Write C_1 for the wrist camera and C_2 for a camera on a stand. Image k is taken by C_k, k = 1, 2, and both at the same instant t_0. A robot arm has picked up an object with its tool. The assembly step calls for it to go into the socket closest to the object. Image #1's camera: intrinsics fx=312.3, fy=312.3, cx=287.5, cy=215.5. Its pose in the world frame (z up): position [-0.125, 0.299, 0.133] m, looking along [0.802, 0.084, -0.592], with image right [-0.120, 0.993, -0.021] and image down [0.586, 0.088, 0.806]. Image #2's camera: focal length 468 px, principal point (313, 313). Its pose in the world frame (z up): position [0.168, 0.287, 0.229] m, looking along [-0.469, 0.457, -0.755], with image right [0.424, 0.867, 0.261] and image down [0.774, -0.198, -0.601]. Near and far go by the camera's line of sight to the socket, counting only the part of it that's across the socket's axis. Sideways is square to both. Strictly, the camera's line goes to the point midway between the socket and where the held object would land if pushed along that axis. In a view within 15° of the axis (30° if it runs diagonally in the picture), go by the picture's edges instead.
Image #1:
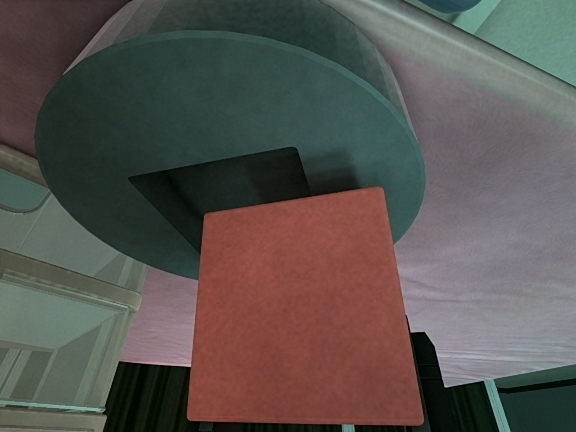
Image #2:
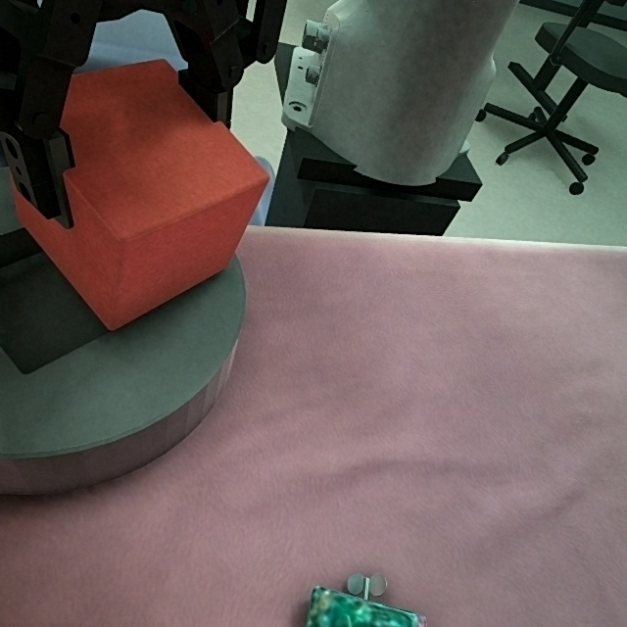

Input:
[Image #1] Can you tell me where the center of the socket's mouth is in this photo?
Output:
(240, 217)

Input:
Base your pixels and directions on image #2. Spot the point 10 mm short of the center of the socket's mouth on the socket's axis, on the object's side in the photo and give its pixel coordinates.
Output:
(59, 263)

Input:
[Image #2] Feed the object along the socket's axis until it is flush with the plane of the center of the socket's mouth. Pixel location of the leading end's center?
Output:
(130, 258)

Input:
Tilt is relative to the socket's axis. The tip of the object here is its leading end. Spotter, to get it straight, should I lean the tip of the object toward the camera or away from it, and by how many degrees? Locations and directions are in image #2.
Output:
Toward the camera, 11°

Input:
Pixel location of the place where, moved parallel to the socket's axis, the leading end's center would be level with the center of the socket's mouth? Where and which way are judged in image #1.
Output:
(306, 215)

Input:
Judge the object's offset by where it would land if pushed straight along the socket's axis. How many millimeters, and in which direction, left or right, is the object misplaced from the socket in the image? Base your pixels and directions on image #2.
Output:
31.3 mm, right

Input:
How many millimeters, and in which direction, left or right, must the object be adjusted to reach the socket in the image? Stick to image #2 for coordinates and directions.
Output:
31.3 mm, left

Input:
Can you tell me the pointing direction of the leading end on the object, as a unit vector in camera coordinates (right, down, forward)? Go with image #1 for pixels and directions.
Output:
[-0.03, -0.91, 0.41]

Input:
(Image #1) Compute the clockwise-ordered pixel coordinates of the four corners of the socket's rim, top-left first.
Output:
(124, 177), (296, 145), (327, 247), (206, 260)

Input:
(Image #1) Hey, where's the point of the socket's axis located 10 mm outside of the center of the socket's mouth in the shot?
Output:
(238, 234)

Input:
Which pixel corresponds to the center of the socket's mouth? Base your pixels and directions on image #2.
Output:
(62, 278)

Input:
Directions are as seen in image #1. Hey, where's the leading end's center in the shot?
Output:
(307, 231)

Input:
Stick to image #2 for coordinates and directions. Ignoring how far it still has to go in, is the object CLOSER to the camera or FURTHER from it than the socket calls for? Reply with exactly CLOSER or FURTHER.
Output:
FURTHER

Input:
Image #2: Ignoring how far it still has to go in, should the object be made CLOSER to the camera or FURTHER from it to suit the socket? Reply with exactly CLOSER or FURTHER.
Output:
CLOSER

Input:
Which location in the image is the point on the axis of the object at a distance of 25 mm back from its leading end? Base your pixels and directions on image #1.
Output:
(310, 285)

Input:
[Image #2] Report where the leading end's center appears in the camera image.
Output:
(130, 244)

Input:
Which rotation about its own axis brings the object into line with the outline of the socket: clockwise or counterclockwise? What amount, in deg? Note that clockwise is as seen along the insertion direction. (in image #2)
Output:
1° clockwise

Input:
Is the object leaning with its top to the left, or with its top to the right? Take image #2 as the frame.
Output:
Top to the right

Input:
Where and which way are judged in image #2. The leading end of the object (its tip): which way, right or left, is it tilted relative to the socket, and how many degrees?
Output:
Left, 5°
